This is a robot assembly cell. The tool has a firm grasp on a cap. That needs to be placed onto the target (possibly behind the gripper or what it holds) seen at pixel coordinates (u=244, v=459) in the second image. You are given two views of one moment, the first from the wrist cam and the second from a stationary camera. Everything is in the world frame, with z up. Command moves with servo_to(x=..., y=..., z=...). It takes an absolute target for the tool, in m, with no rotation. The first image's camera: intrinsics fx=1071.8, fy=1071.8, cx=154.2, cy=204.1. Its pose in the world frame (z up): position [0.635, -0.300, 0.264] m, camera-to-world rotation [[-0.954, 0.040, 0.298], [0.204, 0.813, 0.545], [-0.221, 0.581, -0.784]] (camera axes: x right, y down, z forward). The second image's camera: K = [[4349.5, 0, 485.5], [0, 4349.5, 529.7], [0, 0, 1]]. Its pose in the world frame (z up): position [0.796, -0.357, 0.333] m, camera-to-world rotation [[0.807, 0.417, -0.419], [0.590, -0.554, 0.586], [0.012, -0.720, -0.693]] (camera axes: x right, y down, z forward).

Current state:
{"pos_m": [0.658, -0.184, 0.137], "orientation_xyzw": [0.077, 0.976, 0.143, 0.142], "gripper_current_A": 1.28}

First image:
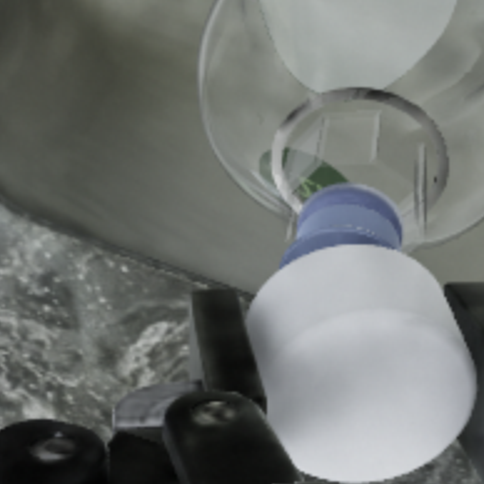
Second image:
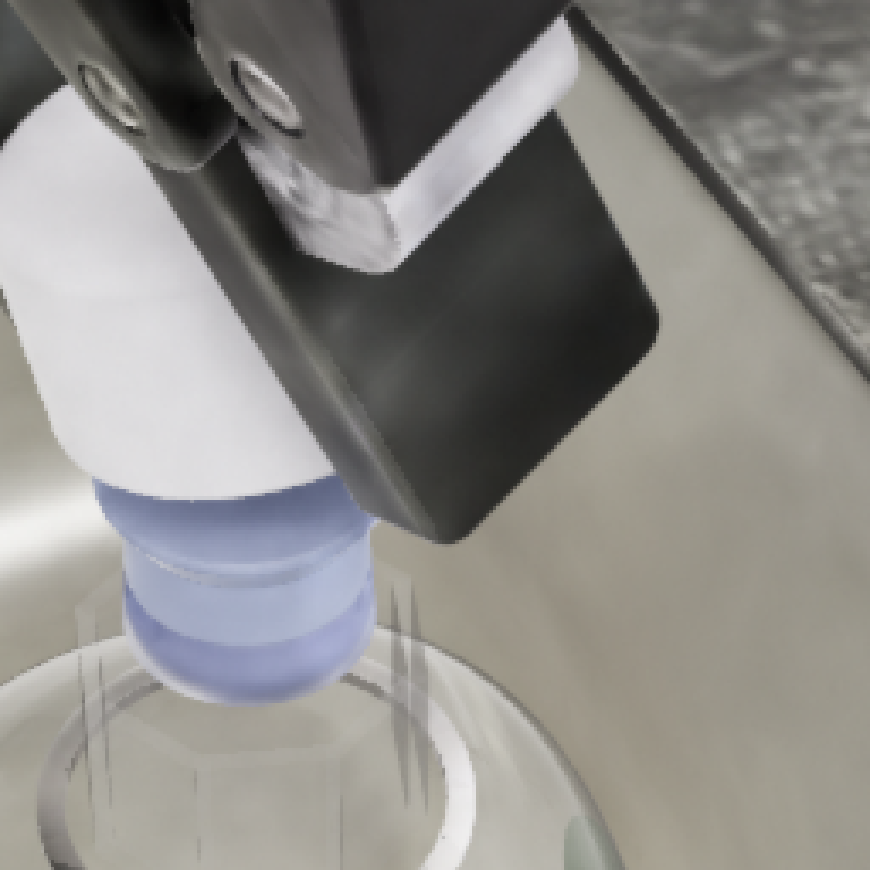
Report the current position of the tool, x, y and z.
[0.658, -0.184, 0.137]

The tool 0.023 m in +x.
servo_to(x=0.681, y=-0.184, z=0.137)

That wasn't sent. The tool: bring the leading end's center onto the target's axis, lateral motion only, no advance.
servo_to(x=0.658, y=-0.188, z=0.137)
